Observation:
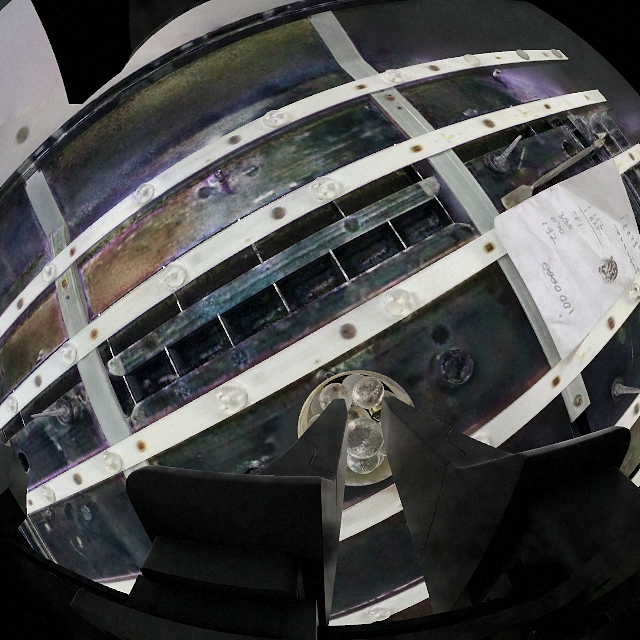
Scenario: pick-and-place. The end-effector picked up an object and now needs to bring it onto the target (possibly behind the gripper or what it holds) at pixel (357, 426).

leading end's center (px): (362, 437)
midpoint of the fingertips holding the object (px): (360, 411)
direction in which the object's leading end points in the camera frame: [0.01, 0.12, 0.99]
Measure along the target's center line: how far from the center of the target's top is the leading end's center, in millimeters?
Unclear from nearly end-on: probably 22 to 38 mm. A look from the side would settle it.
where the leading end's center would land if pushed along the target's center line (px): (354, 419)
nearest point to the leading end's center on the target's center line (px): (365, 447)
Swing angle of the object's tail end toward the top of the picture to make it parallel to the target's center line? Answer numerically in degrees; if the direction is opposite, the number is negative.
0
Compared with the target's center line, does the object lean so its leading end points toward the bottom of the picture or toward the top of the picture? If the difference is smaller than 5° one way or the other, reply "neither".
neither
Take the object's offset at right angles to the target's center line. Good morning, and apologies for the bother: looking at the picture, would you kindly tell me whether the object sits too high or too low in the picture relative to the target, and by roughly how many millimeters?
Too high, by 3.6 mm
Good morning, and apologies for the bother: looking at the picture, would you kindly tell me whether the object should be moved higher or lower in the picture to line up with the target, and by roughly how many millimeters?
Lower, by 3.6 mm
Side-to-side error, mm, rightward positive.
-1.1 mm
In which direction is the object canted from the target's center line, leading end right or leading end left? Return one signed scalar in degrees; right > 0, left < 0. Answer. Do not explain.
-1
